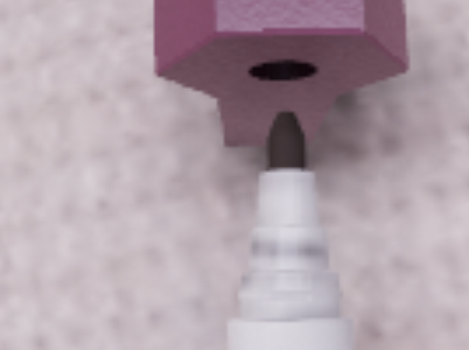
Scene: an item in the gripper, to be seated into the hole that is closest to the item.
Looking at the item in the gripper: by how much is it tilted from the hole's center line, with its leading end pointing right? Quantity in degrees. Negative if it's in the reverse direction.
0.6
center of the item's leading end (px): (285, 111)
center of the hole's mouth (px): (283, 71)
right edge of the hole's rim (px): (318, 70)
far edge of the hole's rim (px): (283, 80)
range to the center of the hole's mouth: 9.8 cm
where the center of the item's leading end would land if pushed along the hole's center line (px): (284, 76)
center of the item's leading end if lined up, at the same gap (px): (284, 107)
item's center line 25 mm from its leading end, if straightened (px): (292, 305)
